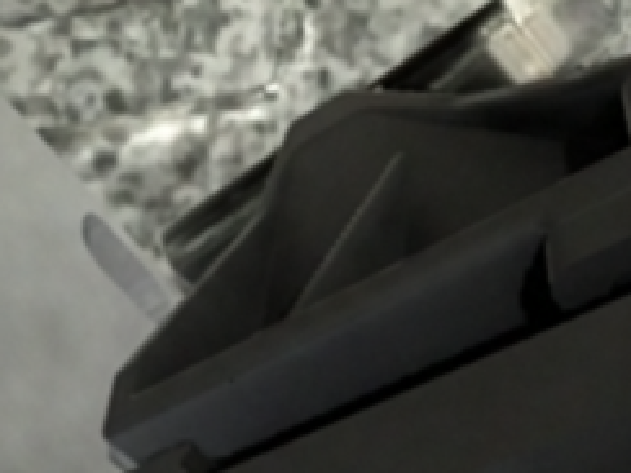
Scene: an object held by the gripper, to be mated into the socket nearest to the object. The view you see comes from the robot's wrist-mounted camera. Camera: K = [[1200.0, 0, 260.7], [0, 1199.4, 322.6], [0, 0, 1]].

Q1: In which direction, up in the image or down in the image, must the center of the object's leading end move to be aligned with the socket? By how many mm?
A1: 8 mm up

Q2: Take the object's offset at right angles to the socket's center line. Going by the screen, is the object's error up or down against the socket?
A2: The error is down on the screen.

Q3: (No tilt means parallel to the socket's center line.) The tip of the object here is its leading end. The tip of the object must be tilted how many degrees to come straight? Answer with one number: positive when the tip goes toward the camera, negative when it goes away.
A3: +6.2°

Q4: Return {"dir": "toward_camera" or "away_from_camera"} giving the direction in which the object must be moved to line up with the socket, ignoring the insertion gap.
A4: {"dir": "away_from_camera"}

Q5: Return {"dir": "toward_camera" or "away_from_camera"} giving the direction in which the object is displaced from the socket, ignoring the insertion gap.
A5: {"dir": "toward_camera"}

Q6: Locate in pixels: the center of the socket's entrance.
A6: [130, 273]

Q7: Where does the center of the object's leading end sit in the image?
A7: [202, 280]

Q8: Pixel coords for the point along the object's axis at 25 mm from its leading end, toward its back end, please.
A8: [319, 203]

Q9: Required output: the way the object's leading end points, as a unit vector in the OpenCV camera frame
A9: [-0.78, 0.49, 0.38]

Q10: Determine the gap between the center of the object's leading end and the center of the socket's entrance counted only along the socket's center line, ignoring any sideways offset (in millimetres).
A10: 13

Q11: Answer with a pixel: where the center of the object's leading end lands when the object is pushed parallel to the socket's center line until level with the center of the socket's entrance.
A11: [141, 316]
